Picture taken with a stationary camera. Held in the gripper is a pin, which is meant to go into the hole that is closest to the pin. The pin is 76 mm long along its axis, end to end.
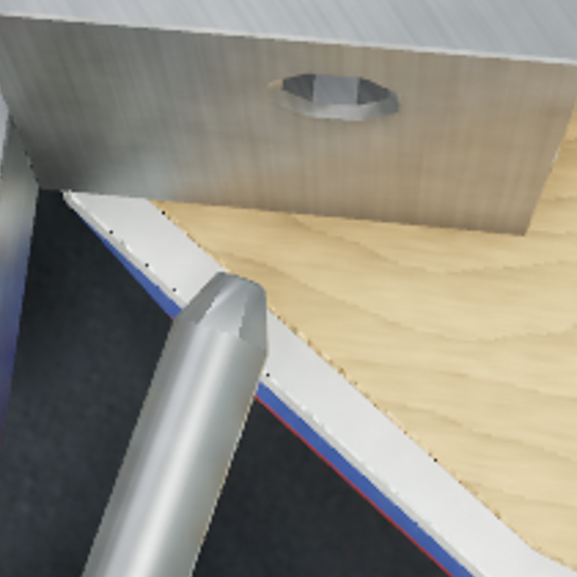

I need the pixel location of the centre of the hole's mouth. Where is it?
[334, 96]

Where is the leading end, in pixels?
[242, 279]

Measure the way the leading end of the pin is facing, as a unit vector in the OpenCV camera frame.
[0.34, -0.93, 0.12]

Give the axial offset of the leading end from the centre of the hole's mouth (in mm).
17.4 mm

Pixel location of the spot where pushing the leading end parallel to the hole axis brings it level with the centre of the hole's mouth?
[265, 80]

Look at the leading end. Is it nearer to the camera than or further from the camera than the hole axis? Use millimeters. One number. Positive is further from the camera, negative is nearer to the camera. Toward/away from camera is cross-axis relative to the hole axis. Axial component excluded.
-2.4

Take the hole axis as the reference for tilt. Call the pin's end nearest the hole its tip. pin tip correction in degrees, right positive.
-13

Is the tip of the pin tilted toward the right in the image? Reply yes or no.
yes

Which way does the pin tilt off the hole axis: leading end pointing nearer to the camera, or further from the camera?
nearer

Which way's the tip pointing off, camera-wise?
Toward the camera.
